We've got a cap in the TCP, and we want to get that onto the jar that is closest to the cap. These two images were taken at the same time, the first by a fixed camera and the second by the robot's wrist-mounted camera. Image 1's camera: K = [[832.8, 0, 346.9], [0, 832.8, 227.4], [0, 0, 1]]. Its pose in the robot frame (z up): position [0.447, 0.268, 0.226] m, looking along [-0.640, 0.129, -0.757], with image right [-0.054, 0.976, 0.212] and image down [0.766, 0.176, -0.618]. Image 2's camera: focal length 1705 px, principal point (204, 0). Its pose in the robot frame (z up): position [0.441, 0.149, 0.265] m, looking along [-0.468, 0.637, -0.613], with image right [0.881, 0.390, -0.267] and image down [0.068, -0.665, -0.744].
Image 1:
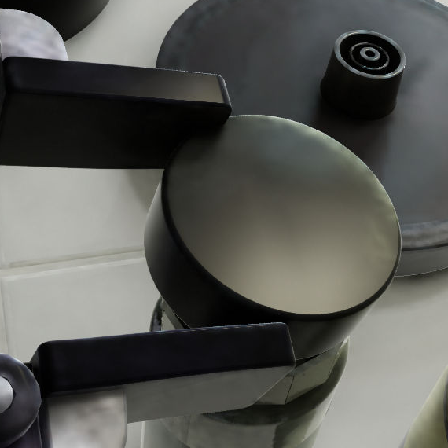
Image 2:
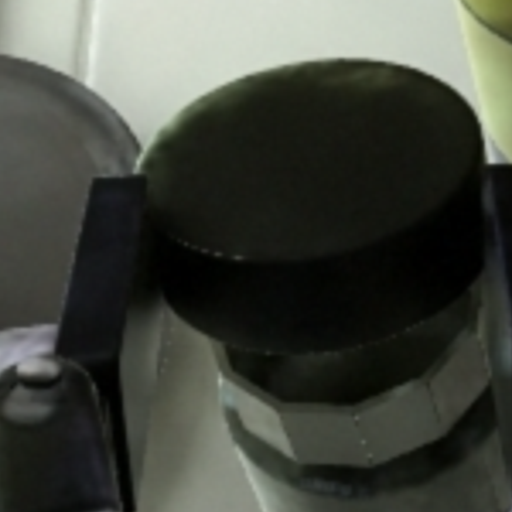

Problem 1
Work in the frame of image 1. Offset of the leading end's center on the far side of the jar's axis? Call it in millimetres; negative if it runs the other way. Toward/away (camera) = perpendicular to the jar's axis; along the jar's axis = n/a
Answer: -1.1

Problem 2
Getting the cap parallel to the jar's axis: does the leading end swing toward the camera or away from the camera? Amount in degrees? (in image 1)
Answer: away, 2 degrees

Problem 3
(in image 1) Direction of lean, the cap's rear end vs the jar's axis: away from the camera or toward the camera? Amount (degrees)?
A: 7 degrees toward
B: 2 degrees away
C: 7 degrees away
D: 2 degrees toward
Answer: B

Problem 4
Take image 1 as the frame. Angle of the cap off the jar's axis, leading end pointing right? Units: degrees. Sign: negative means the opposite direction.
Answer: -10

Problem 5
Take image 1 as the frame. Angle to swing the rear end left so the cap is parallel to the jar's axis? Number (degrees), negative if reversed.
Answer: +10

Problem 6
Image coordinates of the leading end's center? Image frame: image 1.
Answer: (262, 255)

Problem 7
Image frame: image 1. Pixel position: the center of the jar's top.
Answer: (261, 291)

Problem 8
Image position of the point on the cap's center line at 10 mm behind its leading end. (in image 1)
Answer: (280, 222)

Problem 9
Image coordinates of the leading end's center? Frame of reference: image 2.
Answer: (324, 242)

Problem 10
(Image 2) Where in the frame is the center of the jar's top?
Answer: (343, 295)

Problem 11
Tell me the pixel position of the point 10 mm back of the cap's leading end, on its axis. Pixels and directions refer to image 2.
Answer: (309, 179)

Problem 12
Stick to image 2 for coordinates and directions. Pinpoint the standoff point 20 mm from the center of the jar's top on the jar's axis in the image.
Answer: (309, 194)

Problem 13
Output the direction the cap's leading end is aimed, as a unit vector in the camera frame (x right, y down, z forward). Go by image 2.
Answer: [0.21, 0.85, 0.47]

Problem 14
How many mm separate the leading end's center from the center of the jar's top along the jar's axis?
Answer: 13.0 mm

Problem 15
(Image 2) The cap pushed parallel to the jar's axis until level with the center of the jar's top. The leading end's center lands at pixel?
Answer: (346, 306)

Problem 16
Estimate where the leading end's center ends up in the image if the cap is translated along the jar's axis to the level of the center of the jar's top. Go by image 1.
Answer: (253, 294)
